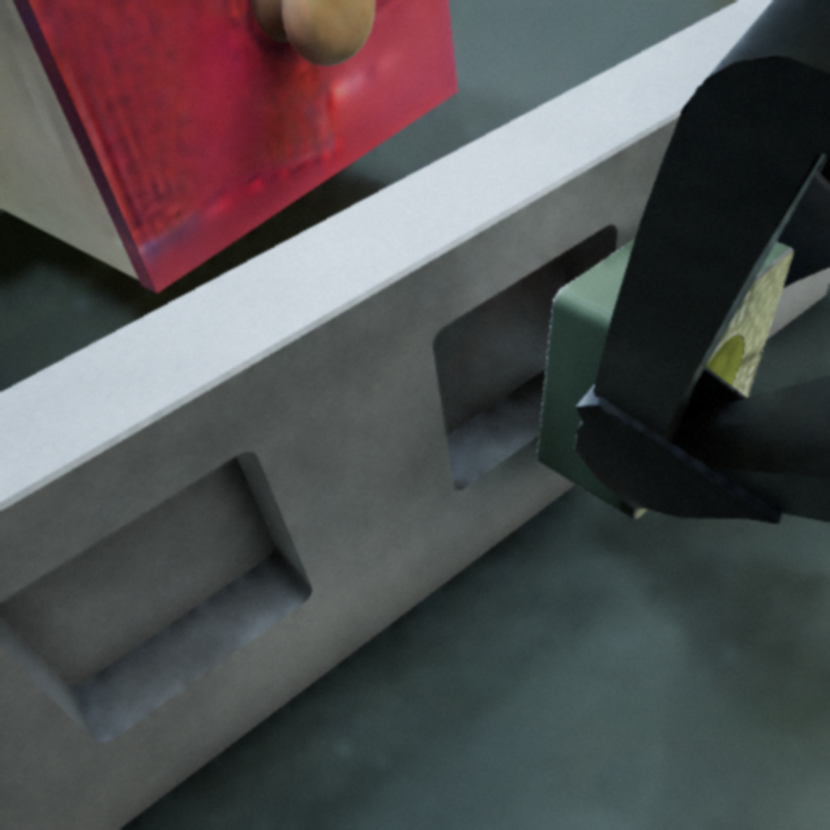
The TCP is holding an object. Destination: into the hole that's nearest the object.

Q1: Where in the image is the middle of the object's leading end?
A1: [608, 336]
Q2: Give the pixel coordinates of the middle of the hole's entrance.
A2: [532, 363]
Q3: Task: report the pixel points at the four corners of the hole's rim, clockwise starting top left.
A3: [430, 334], [618, 218], [609, 385], [455, 495]
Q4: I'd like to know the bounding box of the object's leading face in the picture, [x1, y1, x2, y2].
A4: [533, 201, 685, 465]
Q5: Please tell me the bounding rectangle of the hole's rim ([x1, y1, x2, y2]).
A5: [430, 218, 618, 495]
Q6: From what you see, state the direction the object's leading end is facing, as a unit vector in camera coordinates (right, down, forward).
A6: [-0.72, -0.46, 0.53]
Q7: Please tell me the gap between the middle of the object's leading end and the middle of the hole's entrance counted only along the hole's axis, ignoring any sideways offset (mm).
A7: 5.3 mm
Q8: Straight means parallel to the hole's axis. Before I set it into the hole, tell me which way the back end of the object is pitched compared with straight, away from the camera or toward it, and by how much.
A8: Away from the camera by 6°
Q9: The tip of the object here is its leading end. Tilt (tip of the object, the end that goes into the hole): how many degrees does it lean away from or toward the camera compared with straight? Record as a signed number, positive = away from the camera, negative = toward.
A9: -6°
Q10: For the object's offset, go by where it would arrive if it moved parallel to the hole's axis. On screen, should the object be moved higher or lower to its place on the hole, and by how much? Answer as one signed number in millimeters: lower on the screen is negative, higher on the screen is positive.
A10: -11.3 mm
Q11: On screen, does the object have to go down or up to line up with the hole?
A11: Down
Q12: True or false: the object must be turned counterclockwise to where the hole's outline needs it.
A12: True
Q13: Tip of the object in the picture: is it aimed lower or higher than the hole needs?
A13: lower
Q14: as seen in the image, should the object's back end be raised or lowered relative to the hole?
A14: it should be lowered.
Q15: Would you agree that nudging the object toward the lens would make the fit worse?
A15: No
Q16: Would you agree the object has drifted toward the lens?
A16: No
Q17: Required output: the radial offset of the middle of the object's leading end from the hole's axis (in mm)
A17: 13.3 mm
